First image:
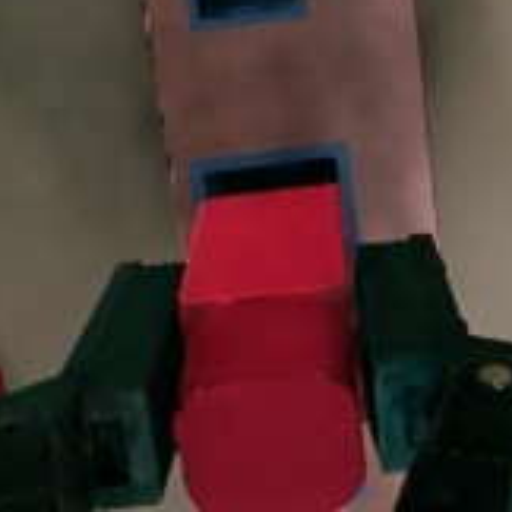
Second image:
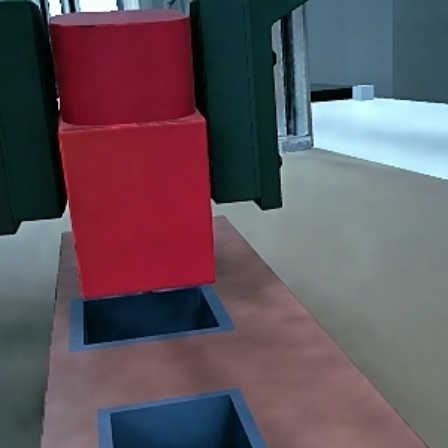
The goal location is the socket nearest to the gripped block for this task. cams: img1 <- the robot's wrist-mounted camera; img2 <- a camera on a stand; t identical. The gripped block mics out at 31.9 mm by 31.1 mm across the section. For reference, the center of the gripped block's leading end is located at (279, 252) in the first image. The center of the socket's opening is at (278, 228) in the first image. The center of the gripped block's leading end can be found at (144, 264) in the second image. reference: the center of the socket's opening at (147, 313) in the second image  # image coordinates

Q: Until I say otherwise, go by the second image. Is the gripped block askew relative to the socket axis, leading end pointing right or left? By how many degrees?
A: 0°
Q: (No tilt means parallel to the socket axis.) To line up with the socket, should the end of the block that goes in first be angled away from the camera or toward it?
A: toward
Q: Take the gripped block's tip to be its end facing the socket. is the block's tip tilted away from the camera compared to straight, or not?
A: yes
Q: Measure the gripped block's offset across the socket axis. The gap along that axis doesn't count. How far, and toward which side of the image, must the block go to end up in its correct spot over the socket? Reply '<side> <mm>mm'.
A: left 0.7mm
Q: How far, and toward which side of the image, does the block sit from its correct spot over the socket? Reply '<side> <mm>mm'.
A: right 0.7mm
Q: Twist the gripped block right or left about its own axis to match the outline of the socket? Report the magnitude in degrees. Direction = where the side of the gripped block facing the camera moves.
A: 0°
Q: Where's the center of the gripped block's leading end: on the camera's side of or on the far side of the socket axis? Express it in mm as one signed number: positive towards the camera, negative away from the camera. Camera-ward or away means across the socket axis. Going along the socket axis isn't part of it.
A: 0.5
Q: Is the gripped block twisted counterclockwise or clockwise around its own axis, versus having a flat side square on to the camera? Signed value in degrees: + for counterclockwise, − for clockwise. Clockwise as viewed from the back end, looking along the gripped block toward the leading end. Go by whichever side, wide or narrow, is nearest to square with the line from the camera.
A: 3
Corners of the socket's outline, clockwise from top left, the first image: (202, 173), (335, 156), (350, 282), (222, 298)
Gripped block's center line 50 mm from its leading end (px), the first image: (273, 413)
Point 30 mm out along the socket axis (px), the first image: (272, 285)
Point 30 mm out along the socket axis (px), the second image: (134, 198)
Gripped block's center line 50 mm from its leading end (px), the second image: (122, 57)
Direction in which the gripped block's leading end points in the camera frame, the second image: [0.02, 0.89, 0.45]
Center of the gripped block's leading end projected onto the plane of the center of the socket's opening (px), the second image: (150, 313)
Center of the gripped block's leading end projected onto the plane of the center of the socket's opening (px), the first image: (281, 230)
